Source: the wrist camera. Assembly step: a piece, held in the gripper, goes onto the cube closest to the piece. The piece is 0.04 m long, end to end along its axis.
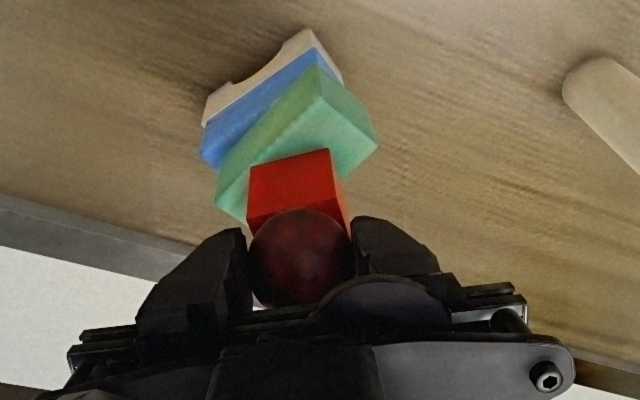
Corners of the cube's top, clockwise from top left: [241, 220], [335, 195], [357, 261], [272, 282]
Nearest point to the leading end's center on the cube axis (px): [302, 245]

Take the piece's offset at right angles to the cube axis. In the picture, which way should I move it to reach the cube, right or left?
right

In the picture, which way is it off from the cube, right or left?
left
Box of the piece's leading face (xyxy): [253, 206, 346, 279]
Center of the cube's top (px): [302, 241]
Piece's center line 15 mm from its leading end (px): [302, 277]
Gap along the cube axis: 1.6 mm
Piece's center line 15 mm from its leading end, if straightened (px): [302, 280]
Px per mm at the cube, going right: 3.2

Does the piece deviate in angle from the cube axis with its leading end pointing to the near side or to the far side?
Far side

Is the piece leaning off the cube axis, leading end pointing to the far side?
Yes
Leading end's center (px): [300, 245]
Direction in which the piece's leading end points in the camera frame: [-0.07, -0.55, 0.83]
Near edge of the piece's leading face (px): [298, 206]
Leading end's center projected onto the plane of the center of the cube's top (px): [300, 241]
